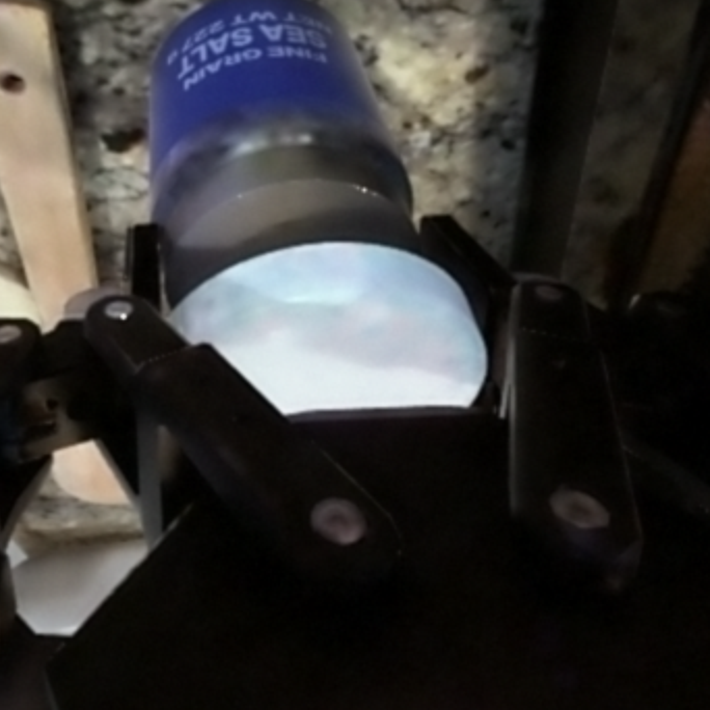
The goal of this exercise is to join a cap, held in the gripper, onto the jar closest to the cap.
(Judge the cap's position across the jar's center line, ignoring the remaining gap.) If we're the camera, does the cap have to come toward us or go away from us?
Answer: toward us
